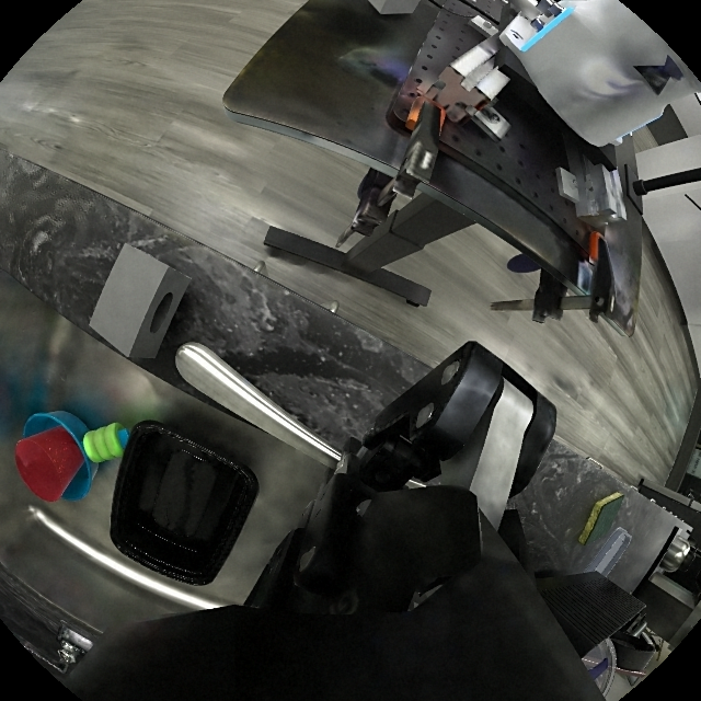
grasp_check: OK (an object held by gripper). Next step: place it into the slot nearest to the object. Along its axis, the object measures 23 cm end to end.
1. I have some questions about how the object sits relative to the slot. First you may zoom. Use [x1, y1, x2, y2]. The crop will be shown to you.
[120, 250, 330, 460]
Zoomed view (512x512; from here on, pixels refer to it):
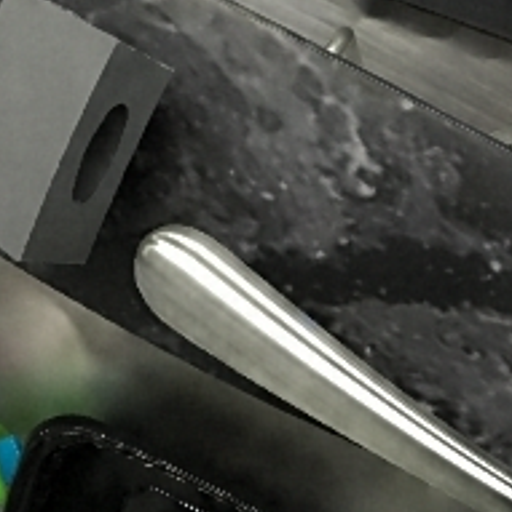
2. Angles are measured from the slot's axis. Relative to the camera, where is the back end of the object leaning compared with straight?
Away from the camera
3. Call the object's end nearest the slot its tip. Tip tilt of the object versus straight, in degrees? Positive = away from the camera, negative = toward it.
-7°
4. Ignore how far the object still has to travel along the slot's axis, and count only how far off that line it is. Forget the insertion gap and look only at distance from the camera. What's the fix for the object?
Move it toward the camera.
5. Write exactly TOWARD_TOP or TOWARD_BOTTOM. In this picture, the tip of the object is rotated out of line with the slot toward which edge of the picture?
TOWARD_TOP
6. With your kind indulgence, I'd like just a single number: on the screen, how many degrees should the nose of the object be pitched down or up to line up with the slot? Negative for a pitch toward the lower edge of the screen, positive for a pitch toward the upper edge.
-5°
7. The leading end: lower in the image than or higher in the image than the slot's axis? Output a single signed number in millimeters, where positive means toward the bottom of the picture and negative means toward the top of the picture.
11.0
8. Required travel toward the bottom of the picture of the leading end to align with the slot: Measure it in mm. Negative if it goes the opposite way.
-11.0
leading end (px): (140, 243)
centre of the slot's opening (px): (99, 154)
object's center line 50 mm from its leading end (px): (332, 384)
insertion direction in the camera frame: [-0.89, -0.45, 0.03]
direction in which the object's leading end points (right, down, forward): [-0.83, -0.55, -0.06]
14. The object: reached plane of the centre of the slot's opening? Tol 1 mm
no
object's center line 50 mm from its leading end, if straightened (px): (338, 363)
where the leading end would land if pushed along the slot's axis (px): (98, 216)
